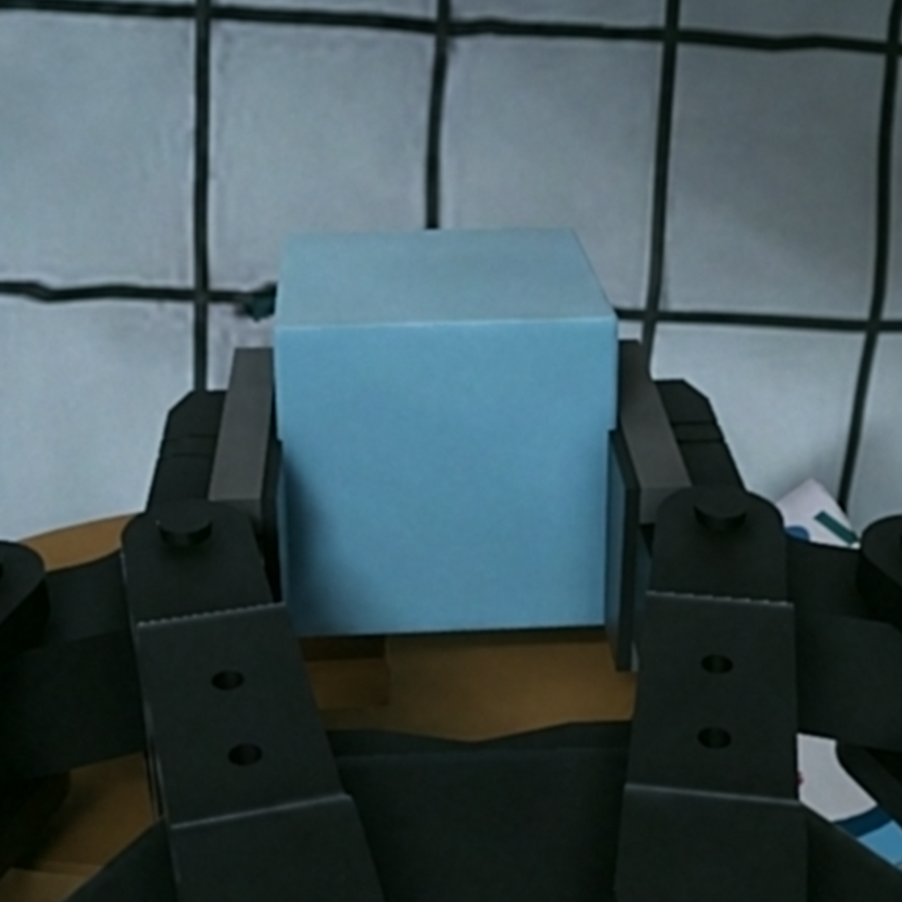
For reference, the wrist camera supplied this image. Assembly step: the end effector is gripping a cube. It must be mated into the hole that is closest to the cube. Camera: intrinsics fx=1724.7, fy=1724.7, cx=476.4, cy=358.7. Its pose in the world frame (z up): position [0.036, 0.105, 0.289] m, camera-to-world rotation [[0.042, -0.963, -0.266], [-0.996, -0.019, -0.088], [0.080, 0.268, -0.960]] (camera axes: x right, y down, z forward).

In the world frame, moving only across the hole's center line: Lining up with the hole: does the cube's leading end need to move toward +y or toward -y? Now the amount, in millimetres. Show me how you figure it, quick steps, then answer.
Move to the right ≈ -24.7 mm, along [0.06, -1.00, -0.02]
Move further from the camera ≈ 1.7 mm, along [0.00, 0.02, -1.00]
y: -24.7 × -1.0 + 1.7 × 0.02 = 24.7 mm
=> 24.7 mm +y
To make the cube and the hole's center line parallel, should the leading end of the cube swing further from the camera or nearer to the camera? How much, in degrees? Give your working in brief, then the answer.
If it were straight, the cube would be seen about 68° from end-on
It's seen about 64° from end-on
Its rear end leans 68 - 64 = 4° nearer to the camera, so its leading end points further from the camera
=> 4° nearer
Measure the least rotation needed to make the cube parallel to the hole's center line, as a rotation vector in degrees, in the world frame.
[0, 4, 0]
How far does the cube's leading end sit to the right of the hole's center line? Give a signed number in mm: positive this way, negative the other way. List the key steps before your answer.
Leading end at [441, 558], hole at [235, 641]
Gap along the axis ≈ 9.8 mm
Pushed straight in, it lands at [443, 635]
Its miss has a component of 208.2 px to the right
Scale that way ≈ 8.44 px/mm
Offset = 208.2 / 8.44 = 24.7 mm
=> +24.7
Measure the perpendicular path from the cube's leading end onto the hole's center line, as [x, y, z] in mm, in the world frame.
[-1.5, 24.6, -1.3]
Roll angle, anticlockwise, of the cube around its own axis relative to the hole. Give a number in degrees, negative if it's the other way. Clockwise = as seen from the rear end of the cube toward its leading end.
0
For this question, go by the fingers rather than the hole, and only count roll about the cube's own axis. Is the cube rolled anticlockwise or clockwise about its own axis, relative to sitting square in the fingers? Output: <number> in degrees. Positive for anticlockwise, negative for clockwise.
+1
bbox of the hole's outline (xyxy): [56, 573, 392, 722]
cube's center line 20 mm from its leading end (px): [439, 399]
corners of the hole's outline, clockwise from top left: [101, 586], [383, 573], [392, 705], [56, 722]
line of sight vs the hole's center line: 65°
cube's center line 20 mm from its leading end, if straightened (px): [437, 396]
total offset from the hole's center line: 24.7 mm
